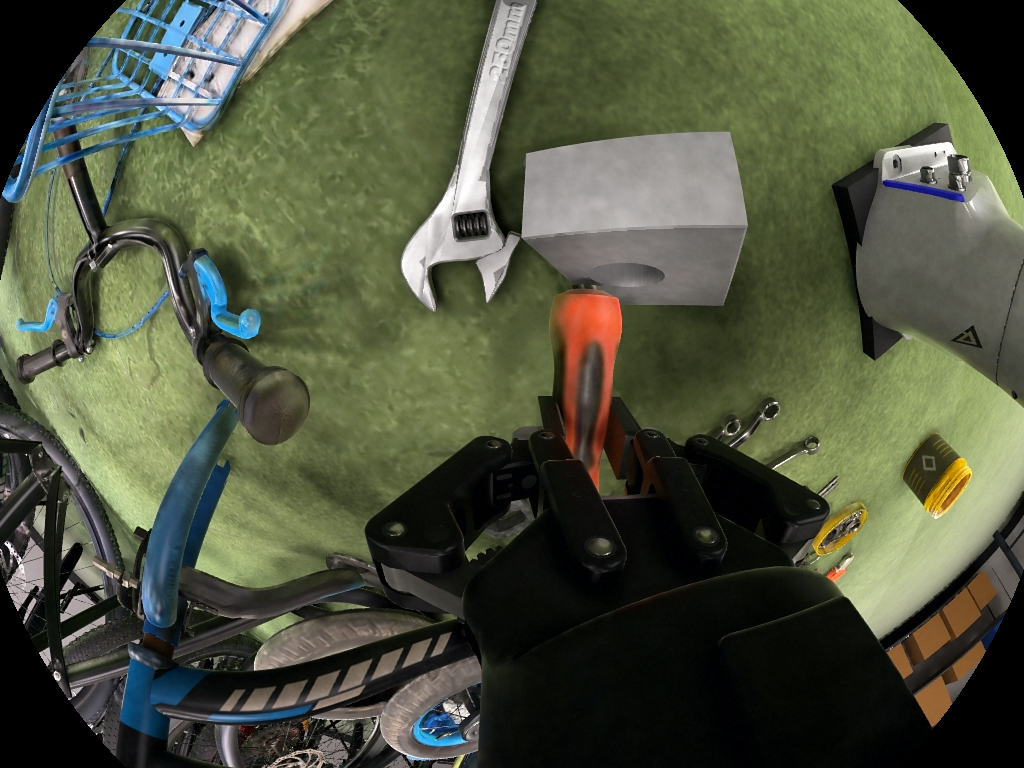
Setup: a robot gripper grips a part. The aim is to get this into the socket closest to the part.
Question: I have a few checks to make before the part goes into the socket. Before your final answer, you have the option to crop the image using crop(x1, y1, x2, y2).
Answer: crop(440, 250, 760, 570)
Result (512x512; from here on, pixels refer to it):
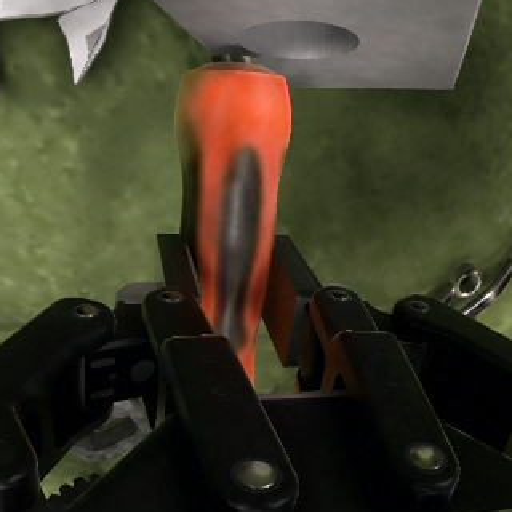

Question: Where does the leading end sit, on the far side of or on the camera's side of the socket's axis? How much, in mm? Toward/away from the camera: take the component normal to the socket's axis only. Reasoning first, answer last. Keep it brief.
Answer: Leading end at x=234, y=58, socket at x=298, y=41
Gap along the axis ≈ 4.4 mm
Pushed straight in, it lands at x=234, y=43
Its miss has a component of 4.1 px away from the camera
Scale that way ≈ 1.12 px/mm
Offset = 4.1 / 1.12 = 3.7 mm
Final answer: Far side, 3.7 mm

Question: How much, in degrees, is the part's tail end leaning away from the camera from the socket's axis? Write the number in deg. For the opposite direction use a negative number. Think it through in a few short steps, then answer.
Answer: If it were straight, the part would be seen about 74° from end-on
It's seen about 82° from end-on
Its tail end leans 82 - 74 = 8° away from the camera, so its leading end points towards the camera
Final answer: 8

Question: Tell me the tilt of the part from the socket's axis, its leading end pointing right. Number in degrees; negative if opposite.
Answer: 0
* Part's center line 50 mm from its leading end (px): x=227, y=239
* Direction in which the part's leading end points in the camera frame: [0.03, -0.99, -0.13]
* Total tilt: 8°
